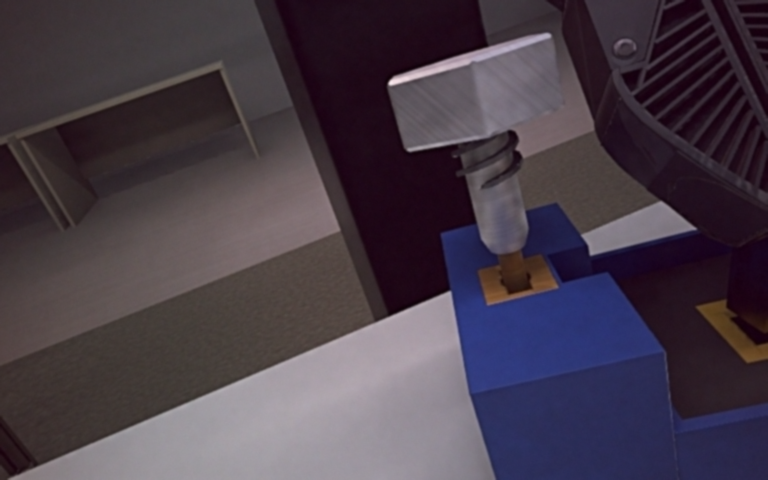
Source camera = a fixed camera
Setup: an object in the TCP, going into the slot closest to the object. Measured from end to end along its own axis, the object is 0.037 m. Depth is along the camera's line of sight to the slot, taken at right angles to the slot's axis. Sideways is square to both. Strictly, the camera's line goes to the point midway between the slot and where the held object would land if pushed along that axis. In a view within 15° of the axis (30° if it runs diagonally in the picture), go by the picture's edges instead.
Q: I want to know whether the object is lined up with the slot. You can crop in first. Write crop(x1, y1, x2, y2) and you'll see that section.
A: crop(538, 210, 768, 440)
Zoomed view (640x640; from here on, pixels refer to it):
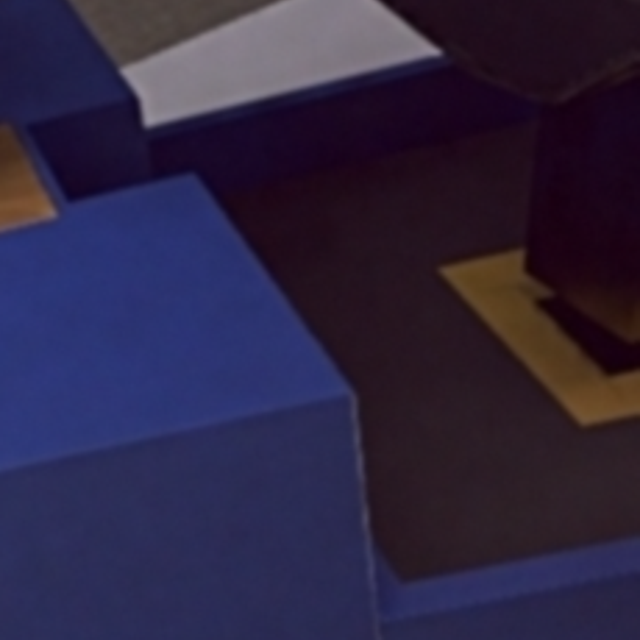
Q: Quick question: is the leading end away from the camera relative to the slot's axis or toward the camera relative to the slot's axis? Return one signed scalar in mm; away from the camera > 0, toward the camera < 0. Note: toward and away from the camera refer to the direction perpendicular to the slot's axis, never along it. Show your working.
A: Leading end at [594, 296], slot at [600, 318]
Gap along the axis ≈ 4.9 mm
Pushed straight in, it lands at [594, 338]
Its miss has a component of 20.4 px toward the camera
Scale that way ≈ 6.52 px/mm
Offset = 20.4 / 6.52 = 3.1 mm
Final answer: -3.1
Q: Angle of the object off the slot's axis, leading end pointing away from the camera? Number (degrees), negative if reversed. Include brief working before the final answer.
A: If it were straight, the object would be seen about 53° from end-on
It's seen about 45° from end-on
Its top leans 53 - 45 = 8° toward the camera, so its leading end points away from the camera
Final answer: 8
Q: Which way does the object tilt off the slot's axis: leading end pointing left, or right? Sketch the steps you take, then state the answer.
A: Leading end at [594, 296]
20 mm back along its center line: [611, 132]
If it were straight, that would be at [590, 113]
The difference has a component of 20.1 px right
At about 13.95 px/mm, that's 20.1 / 13.95 = 1.4 mm
Its top leans asin(1.4 / 20) = 4° that way, so its leading end points left
Final answer: Left
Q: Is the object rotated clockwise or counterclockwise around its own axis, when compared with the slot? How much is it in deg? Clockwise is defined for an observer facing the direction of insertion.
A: Counterclockwise, 18 degrees
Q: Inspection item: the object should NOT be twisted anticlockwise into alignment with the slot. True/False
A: True
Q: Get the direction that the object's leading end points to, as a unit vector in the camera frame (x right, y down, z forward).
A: [0.30, 0.78, 0.55]
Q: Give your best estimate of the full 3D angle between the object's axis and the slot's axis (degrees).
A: 9 degrees
